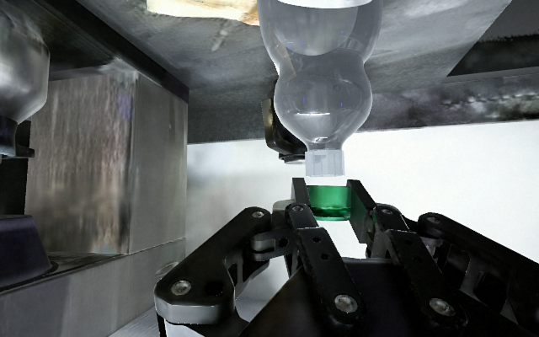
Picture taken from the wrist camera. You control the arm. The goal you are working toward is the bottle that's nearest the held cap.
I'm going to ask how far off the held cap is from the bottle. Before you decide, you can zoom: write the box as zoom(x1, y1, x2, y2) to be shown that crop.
zoom(270, 150, 370, 250)
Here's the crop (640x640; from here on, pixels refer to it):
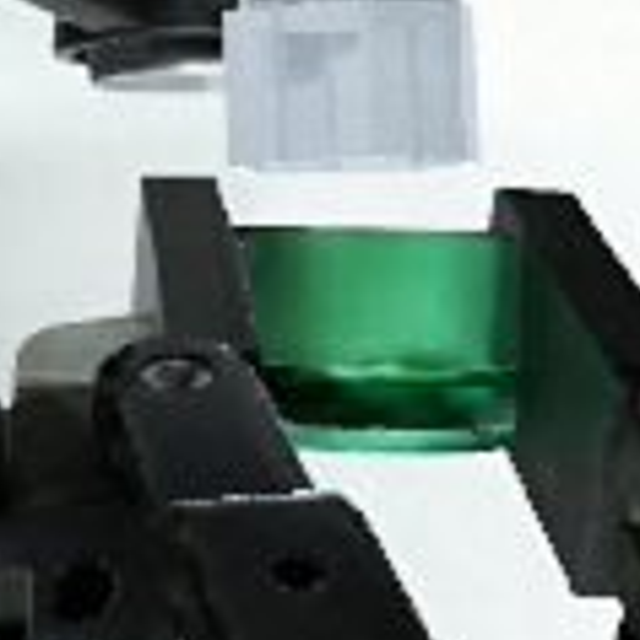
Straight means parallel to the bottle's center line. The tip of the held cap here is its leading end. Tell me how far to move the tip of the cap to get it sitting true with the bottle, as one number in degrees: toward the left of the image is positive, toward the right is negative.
2.2°
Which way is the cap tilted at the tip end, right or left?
Right
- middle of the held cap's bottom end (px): (356, 228)
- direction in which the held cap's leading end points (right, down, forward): [0.02, -1.00, 0.08]
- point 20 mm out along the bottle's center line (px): (359, 366)
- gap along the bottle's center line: 6.5 mm
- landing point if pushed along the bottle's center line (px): (354, 162)
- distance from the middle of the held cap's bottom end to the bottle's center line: 8.4 mm
